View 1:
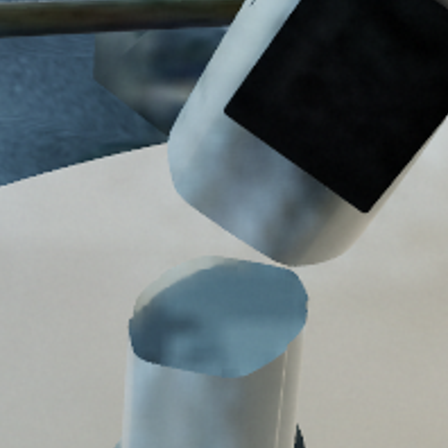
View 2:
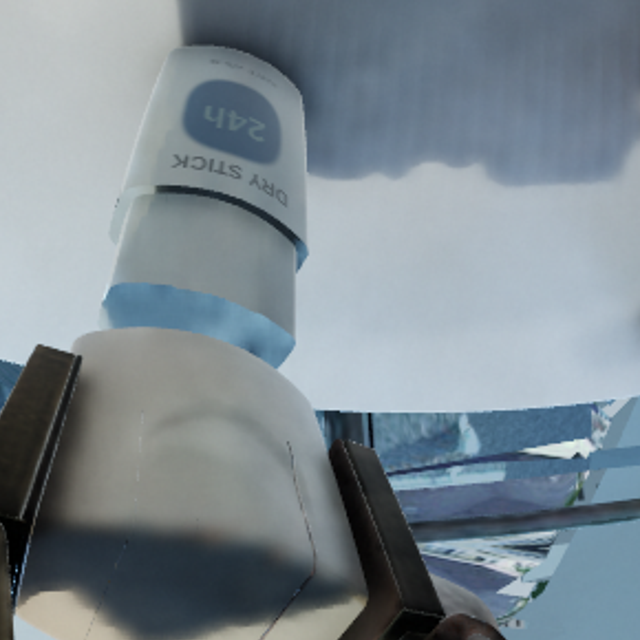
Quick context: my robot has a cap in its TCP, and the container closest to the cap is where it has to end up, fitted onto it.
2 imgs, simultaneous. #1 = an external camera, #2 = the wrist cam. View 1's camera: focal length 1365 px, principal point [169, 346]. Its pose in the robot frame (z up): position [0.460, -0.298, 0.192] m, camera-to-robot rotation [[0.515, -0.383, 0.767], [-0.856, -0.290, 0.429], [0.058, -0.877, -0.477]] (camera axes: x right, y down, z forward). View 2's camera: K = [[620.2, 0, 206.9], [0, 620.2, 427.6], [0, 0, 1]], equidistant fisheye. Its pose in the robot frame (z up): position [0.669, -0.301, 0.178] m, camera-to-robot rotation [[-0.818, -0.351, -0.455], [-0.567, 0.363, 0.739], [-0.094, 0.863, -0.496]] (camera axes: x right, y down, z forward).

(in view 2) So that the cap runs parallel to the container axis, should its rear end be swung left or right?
left
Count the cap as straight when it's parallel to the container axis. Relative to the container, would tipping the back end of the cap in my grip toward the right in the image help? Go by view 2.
No
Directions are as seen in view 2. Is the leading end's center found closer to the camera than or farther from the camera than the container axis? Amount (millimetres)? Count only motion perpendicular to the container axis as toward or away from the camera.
closer, 5 mm
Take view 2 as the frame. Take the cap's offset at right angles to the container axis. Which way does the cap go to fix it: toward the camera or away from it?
Away from the camera, 5 mm.
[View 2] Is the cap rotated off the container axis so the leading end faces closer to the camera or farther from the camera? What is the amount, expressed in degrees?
farther, 26 deg
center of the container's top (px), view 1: [221, 308]
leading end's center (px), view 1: [267, 179]
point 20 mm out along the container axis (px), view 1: [232, 183]
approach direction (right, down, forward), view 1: [-0.06, 0.88, 0.48]
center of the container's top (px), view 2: [195, 334]
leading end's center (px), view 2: [184, 410]
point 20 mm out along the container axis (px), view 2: [184, 420]
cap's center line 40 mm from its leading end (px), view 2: [185, 585]
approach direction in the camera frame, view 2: [0.09, -0.86, 0.50]
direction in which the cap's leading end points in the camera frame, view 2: [-0.03, -0.57, 0.82]
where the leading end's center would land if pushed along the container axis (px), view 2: [197, 319]
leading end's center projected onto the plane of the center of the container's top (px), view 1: [254, 310]
